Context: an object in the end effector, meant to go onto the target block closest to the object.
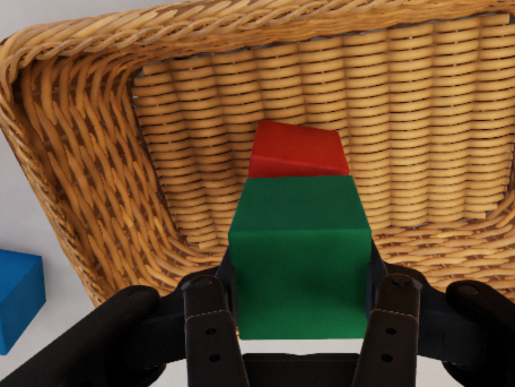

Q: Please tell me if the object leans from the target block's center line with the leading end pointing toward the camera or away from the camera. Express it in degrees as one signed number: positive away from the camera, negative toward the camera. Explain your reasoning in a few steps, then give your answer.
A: If it were straight, the object would be seen about 37° from end-on
It's seen about 30° from end-on
Its tail end leans 37 - 30 = 7° toward the camera, so its leading end points away from the camera
So: 7
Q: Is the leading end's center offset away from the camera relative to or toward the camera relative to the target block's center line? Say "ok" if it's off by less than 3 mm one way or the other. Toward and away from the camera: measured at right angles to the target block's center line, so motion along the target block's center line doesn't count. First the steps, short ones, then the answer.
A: Leading end at (300, 221), target block at (292, 204)
Gap along the axis ≈ 11.0 mm
Pushed straight on, it lands at (299, 208)
Its miss has a component of 3.8 px away from the camera
Scale that way ≈ 1.62 px/mm
Offset = 3.8 / 1.62 = 2.3 mm
So: ok
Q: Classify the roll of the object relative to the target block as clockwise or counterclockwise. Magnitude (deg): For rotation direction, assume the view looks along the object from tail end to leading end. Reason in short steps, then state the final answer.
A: Across its leading end, its midline runs from (249, 222) to (351, 220)
Matched to the target block, that would run from (250, 213) to (350, 229)
So it's rolled about 12° counterclockwise
So: 12° counterclockwise
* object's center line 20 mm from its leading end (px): (300, 244)
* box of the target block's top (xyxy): [239, 155, 351, 248]
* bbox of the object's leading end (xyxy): [245, 173, 352, 264]
